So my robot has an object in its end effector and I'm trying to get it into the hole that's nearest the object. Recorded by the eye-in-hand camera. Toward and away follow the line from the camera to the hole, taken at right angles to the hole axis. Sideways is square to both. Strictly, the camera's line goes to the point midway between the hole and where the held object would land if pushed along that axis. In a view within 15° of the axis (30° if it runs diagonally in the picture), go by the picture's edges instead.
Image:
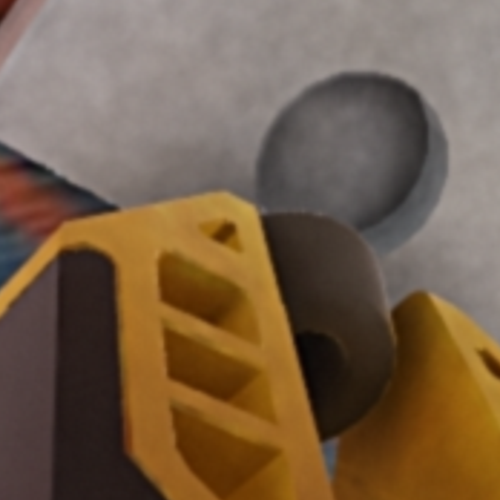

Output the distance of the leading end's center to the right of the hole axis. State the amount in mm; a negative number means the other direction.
-16
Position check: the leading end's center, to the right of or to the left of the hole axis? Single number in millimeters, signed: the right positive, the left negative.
-16
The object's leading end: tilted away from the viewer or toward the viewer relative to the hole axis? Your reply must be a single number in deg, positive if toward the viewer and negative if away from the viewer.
13
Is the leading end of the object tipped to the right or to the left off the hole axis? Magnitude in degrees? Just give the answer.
Right, 9 degrees
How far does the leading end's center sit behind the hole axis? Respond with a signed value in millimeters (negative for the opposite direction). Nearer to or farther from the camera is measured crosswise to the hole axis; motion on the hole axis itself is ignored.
3
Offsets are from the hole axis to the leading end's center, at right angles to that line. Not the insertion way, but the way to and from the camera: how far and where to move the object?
3 mm closer to the camera
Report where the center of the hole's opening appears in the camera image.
[353, 168]
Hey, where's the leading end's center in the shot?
[277, 291]
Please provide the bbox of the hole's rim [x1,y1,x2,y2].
[255, 72, 448, 263]
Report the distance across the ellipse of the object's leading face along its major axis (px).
211 px
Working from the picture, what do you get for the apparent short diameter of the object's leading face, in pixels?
161 px
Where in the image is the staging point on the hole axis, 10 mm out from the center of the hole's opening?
[374, 198]
